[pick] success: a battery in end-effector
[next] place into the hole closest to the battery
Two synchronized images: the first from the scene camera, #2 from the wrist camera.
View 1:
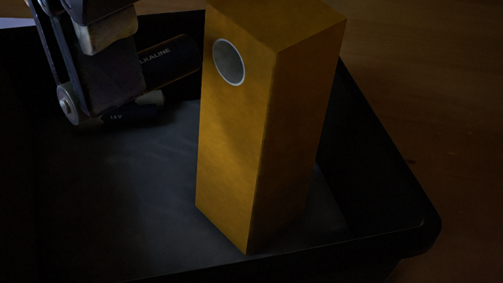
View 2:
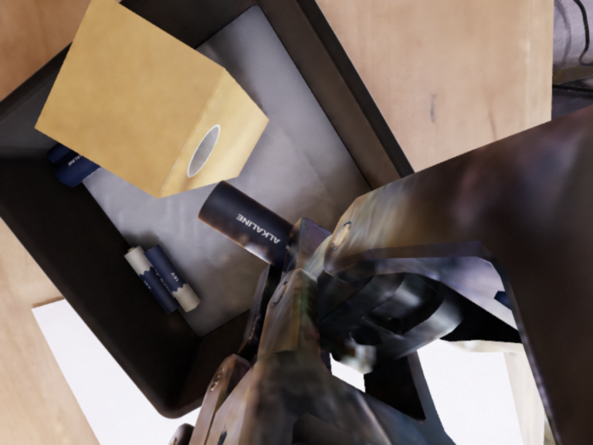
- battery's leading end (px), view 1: [190, 52]
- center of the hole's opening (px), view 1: [228, 62]
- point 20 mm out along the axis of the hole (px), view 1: [184, 83]
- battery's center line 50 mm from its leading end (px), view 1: [64, 106]
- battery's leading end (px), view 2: [209, 198]
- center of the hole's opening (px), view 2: [204, 151]
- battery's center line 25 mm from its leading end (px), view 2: [279, 242]
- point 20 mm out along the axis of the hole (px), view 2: [262, 185]
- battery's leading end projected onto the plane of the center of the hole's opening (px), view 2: [185, 184]
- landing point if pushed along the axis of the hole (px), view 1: [208, 44]
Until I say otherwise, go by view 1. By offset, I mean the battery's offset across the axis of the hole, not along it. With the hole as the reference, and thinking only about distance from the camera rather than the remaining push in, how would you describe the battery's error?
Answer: Further from the camera than the target
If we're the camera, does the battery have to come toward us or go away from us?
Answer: toward us
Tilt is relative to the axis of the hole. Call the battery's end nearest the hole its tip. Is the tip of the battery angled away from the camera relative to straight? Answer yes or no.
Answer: no
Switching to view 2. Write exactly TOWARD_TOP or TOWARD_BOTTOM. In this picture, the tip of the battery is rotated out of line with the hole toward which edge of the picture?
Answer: TOWARD_TOP
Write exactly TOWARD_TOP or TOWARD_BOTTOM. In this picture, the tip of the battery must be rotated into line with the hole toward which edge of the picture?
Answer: TOWARD_BOTTOM
